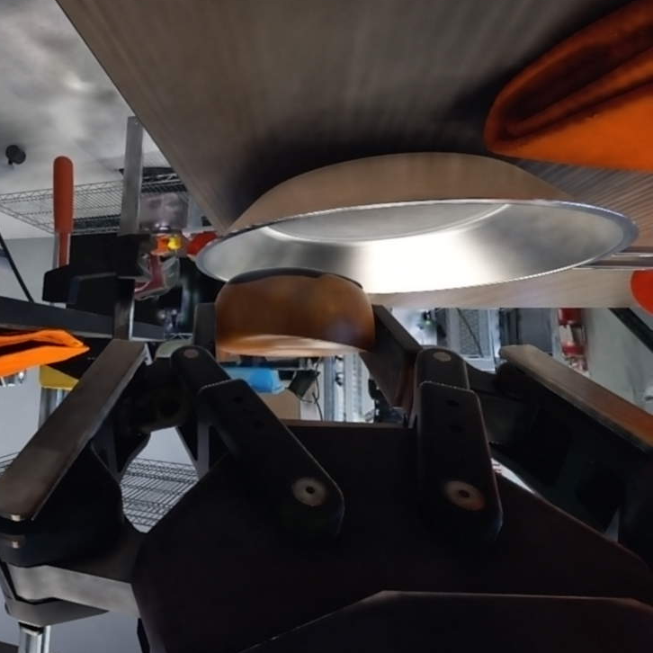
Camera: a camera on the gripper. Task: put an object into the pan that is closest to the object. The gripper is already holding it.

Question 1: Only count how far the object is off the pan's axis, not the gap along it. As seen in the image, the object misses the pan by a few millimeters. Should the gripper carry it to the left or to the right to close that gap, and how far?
To the right, 30.7 mm

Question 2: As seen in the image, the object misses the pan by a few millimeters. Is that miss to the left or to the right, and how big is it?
To the left, 30.7 mm

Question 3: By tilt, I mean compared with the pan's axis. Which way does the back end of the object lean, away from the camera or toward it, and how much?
Toward the camera, 4.5 degrees.
